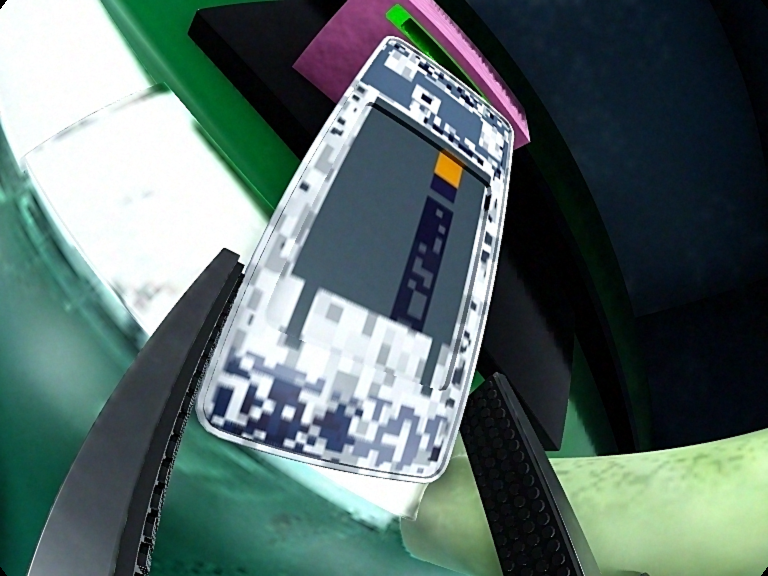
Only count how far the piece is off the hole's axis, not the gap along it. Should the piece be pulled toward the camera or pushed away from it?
pushed

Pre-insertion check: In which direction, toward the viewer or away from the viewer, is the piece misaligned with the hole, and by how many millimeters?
Toward the viewer, 2 mm

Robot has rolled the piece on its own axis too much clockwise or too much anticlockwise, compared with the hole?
anticlockwise

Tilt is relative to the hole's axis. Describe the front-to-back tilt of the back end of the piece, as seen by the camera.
Leaning away from the camera

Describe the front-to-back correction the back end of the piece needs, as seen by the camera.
Leaning toward the camera
